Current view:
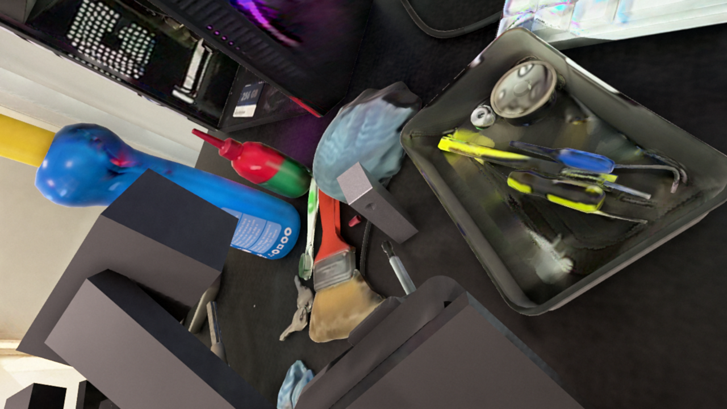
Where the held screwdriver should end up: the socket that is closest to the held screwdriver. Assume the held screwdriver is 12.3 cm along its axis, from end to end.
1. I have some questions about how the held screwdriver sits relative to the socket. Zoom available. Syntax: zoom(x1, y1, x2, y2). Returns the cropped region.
zoom(330, 190, 440, 300)
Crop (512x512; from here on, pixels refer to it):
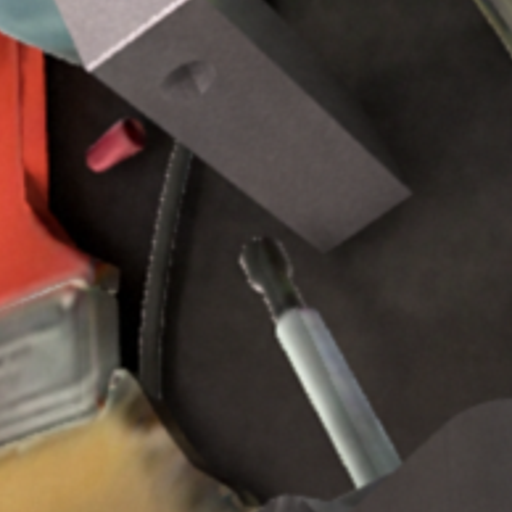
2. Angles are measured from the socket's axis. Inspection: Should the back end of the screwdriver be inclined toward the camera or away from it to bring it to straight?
The back end should be inclined 11° away from the camera.
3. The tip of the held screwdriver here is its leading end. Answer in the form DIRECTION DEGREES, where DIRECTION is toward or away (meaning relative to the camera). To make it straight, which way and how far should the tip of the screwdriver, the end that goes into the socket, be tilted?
toward 11
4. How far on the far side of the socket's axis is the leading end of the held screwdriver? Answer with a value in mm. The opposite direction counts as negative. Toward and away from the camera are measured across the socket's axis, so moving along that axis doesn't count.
9.2
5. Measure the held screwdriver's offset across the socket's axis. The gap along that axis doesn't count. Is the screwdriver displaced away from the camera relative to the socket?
Yes
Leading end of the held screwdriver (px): (259,250)
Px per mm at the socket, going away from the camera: 4.2
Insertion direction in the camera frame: [-0.35, -0.70, 0.62]
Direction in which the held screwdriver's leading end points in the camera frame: [-0.31, -0.58, 0.75]
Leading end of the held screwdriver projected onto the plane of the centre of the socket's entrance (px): (193,120)
